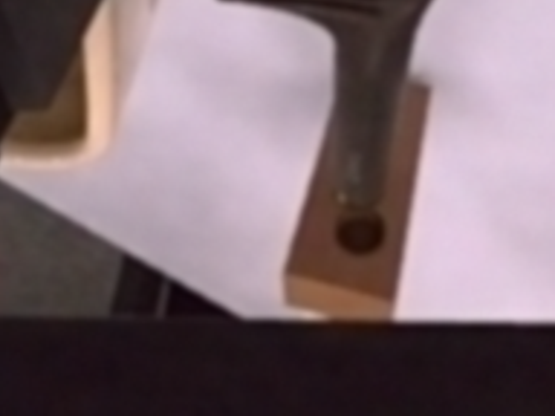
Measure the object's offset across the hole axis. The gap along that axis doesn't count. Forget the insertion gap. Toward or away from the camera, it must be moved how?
Toward the camera

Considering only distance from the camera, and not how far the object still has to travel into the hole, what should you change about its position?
Move it closer to the camera

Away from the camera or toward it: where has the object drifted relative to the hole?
Away from it

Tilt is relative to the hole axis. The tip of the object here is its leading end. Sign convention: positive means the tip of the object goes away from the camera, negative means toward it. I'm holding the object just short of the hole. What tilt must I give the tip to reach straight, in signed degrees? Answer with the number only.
-7

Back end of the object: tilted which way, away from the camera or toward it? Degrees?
Toward the camera, 7°
